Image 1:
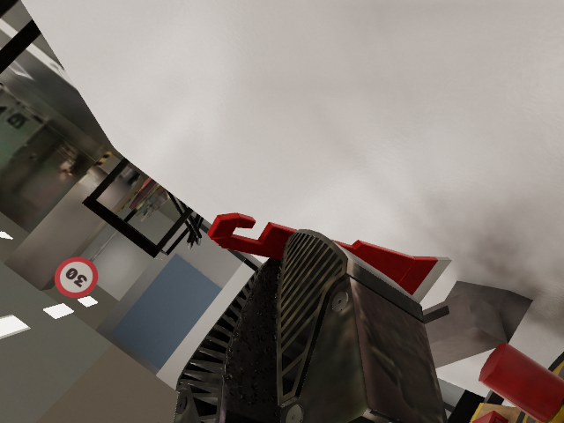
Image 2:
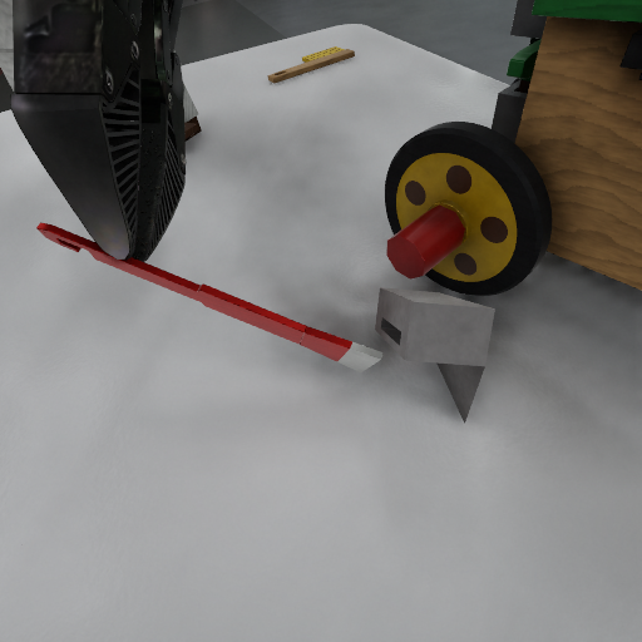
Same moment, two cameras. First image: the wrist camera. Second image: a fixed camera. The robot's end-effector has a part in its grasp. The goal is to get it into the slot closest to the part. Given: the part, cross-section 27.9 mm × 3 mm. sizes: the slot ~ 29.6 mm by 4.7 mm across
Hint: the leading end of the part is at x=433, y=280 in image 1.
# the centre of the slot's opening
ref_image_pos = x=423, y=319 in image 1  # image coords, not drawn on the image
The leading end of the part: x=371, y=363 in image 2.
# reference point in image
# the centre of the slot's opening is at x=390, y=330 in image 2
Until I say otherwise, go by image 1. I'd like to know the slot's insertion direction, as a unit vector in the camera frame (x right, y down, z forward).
[0.78, 0.42, 0.46]

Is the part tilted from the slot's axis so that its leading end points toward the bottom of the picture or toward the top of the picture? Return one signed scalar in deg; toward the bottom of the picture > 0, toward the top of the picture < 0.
-8.4

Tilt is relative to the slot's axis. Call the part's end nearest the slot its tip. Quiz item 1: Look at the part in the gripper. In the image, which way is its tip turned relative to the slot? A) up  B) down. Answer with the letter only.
A

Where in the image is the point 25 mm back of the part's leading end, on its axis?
x=408, y=274

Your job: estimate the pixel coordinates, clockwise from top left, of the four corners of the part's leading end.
x=447, y=256, x=452, y=260, x=419, y=303, x=415, y=299

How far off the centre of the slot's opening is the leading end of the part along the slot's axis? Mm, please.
3 mm

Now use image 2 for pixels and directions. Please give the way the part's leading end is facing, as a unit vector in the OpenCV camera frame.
[0.92, 0.38, 0.04]

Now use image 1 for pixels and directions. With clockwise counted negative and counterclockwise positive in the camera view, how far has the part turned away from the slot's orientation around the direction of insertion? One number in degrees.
+29.3°

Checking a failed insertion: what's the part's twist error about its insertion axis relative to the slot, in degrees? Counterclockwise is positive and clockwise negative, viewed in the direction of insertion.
29.3°

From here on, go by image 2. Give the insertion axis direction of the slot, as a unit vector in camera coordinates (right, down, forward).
[0.99, 0.08, 0.07]

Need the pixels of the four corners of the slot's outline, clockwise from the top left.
x=382, y=317, x=401, y=332, x=399, y=345, x=380, y=328

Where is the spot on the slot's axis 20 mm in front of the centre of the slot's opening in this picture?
x=336, y=325

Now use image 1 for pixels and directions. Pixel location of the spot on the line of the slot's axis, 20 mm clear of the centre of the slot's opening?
x=397, y=307

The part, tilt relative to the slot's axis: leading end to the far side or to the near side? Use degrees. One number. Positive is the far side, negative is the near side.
+15.6

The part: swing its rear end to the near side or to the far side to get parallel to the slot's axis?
Far side

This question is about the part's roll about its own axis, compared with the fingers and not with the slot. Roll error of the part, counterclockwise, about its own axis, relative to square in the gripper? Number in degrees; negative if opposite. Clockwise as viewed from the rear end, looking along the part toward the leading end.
+22.6

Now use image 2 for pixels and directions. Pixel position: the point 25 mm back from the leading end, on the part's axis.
x=314, y=340

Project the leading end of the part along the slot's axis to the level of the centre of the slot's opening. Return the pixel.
x=378, y=364

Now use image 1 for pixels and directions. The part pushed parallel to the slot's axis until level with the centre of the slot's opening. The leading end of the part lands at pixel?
x=436, y=282

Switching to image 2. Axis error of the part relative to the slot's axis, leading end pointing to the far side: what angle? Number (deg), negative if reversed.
-0.8
